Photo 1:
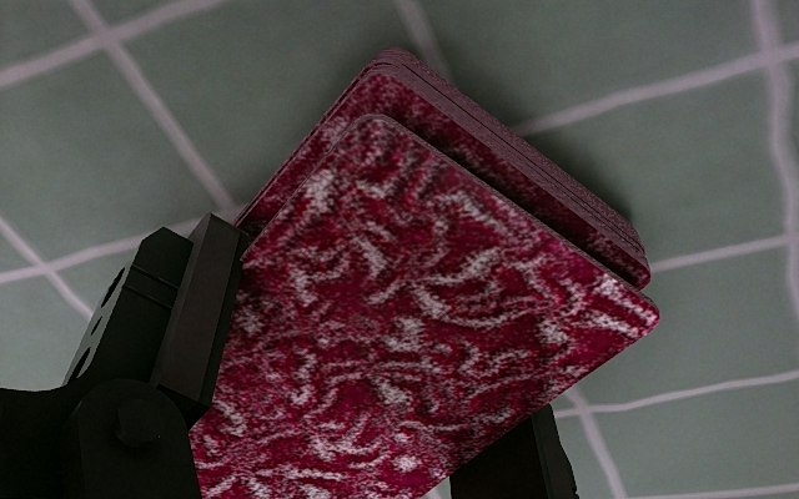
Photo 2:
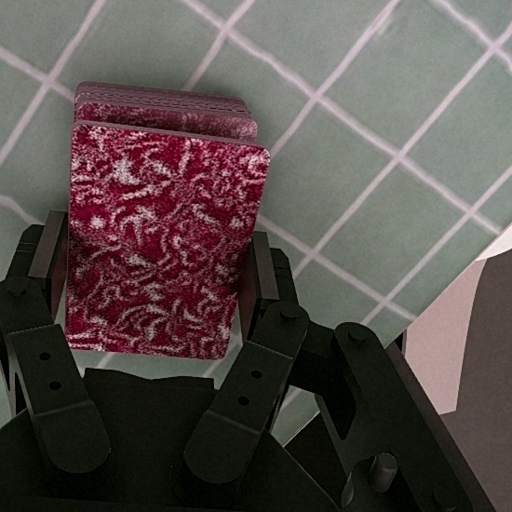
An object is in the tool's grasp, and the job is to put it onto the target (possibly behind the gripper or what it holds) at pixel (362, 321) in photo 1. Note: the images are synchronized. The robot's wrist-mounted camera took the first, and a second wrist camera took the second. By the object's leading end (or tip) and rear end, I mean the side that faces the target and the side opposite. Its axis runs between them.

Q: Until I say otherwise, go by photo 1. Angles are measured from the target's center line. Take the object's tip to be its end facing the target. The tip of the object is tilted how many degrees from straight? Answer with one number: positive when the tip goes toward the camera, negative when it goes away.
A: -5°

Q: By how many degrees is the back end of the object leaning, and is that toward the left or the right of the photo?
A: 7°, toward the right.

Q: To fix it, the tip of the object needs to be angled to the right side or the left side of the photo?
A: It needs to be angled to the right side.

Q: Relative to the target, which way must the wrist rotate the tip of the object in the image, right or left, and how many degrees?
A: Right, 7 degrees
